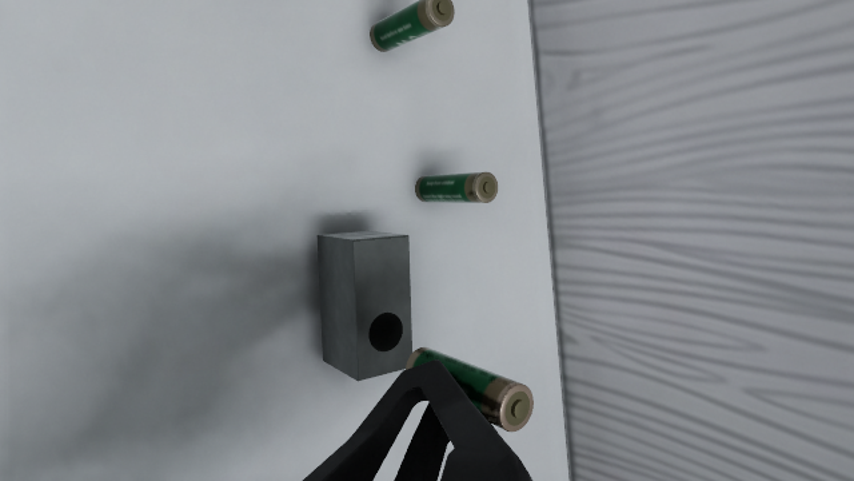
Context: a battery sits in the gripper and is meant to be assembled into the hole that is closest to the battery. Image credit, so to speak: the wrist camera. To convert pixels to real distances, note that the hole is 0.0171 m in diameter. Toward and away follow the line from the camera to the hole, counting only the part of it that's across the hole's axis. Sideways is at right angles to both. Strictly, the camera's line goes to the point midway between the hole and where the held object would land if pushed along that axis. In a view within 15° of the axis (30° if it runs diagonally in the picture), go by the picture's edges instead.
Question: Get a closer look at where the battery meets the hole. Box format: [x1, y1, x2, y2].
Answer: [280, 200, 560, 480]
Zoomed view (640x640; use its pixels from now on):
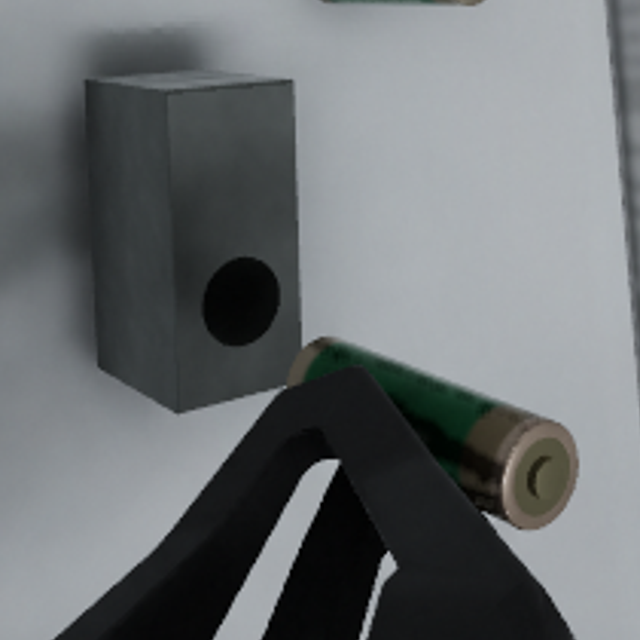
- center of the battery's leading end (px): (320, 378)
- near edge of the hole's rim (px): (206, 286)
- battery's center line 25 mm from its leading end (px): (421, 423)
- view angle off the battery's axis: 39°
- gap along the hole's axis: 39.6 mm
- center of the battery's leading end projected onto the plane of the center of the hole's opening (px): (198, 324)
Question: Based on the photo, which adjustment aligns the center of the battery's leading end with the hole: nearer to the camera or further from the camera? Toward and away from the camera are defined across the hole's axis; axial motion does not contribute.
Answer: further
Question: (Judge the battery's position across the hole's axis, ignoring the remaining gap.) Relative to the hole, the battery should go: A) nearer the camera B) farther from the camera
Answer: B
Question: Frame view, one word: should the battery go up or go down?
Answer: up
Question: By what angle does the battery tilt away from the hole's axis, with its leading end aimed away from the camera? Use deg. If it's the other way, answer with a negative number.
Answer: 0
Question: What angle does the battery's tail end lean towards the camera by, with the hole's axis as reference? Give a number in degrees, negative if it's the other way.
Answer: 0
